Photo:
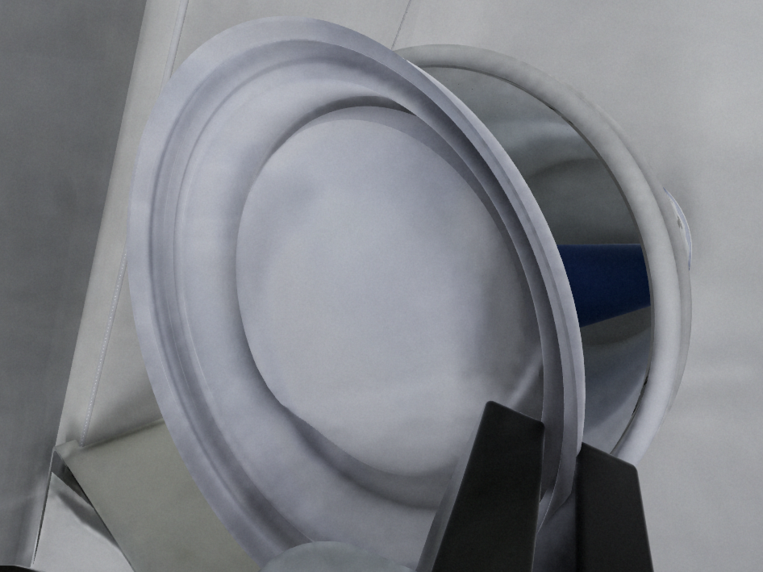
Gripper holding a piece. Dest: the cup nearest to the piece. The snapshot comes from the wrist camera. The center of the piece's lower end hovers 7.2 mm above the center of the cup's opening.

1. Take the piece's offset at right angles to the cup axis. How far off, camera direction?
4.1 mm too far from the camera.
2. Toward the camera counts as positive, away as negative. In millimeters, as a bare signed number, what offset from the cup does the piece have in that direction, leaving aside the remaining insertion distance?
-4.1
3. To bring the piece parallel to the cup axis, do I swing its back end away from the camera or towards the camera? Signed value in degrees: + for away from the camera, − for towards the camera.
-5
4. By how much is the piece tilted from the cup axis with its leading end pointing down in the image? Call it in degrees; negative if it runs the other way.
-5
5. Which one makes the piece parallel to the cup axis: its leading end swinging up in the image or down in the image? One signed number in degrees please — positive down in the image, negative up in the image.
5
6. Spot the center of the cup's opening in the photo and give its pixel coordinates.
(406, 299)
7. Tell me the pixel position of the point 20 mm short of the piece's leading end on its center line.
(278, 343)
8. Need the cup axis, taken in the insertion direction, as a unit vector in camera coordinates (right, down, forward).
[0.60, -0.09, 0.79]
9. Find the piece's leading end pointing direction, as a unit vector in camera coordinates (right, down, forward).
[0.64, -0.19, 0.74]
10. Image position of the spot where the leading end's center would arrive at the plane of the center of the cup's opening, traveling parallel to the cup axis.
(389, 304)
